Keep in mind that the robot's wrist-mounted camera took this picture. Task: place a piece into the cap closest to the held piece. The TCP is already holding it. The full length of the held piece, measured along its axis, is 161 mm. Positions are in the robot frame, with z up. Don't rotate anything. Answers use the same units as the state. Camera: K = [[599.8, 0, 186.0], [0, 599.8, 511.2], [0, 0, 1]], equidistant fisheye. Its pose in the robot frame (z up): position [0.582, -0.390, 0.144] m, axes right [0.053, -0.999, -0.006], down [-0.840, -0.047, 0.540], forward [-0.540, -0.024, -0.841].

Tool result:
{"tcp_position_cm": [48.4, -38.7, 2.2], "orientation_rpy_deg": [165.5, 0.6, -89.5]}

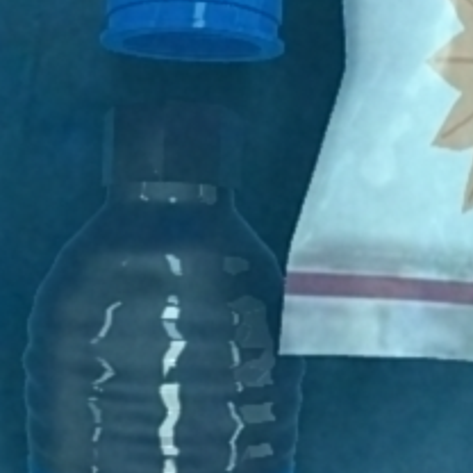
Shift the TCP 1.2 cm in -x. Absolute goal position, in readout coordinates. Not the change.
[47.2, -38.7, 2.2]
